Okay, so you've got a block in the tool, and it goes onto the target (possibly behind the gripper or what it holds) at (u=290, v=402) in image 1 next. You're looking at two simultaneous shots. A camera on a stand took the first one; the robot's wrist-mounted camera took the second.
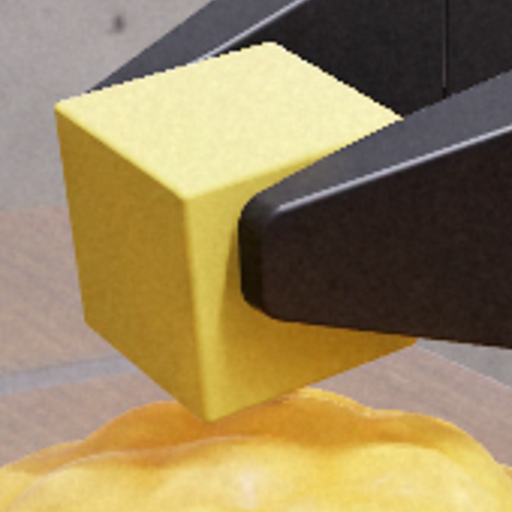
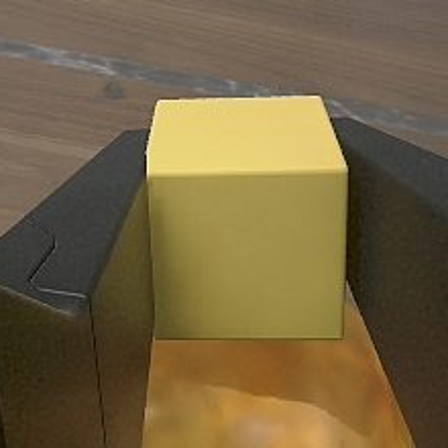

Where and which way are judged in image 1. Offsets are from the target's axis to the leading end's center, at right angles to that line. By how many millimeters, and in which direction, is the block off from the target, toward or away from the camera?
1.3 mm away from the camera
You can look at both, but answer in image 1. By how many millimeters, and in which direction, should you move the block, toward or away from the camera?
1.3 mm toward the camera
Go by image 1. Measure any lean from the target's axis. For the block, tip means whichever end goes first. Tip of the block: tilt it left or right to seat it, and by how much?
Left by 2°
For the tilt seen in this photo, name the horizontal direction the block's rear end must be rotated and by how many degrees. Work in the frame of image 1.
Right, 2°
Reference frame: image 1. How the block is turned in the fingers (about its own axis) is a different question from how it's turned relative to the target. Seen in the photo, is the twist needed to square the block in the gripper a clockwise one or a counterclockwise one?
It's a counterclockwise twist.
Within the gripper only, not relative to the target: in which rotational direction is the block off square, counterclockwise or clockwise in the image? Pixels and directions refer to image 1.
Clockwise
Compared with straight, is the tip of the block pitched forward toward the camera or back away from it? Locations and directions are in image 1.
The tip is pitched back away from the camera.
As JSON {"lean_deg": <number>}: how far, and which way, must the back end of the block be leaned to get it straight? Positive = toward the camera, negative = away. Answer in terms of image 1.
{"lean_deg": -15}
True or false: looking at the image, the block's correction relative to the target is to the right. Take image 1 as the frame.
True
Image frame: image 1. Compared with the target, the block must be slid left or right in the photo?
Right
